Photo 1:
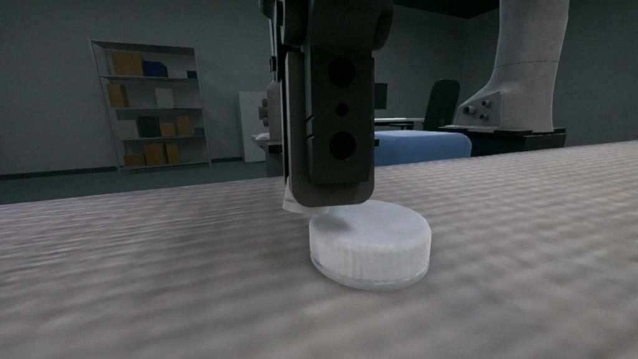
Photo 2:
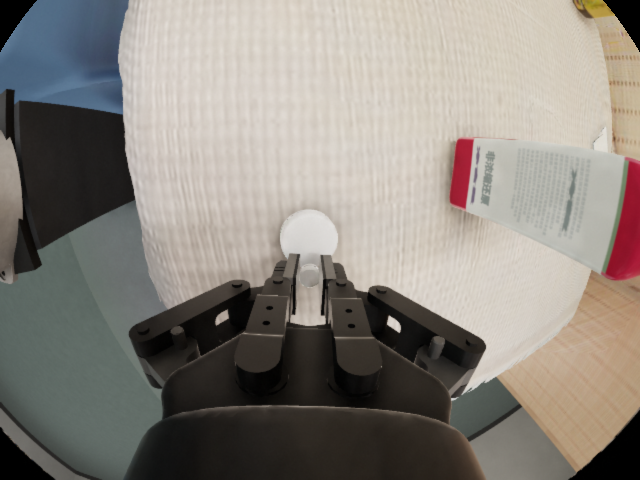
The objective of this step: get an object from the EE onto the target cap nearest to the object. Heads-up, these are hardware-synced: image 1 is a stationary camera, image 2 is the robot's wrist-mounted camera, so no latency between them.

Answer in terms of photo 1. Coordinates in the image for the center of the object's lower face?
[305, 209]
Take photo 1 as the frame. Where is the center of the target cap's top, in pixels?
[367, 217]
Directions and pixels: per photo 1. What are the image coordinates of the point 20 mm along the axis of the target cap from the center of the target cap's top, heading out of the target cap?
[370, 156]
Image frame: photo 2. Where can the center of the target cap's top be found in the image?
[310, 242]
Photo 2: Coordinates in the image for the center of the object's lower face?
[309, 273]
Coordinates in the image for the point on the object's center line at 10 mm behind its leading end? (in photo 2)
[309, 278]
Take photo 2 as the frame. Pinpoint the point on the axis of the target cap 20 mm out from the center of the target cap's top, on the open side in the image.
[315, 254]
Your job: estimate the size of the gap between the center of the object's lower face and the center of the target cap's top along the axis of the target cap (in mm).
4.7
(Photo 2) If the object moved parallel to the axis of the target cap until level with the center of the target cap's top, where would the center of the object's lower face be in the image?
[308, 270]
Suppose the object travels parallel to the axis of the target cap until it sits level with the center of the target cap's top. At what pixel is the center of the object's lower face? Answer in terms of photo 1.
[306, 223]
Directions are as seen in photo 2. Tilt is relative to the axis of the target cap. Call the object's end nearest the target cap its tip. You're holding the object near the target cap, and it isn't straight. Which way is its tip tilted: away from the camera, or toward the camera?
away
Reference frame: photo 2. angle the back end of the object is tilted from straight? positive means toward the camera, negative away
+13°
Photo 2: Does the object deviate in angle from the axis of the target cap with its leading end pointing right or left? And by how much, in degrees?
6° right
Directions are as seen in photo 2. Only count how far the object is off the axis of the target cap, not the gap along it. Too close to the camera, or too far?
Too far.
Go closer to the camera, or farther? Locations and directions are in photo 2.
Closer.
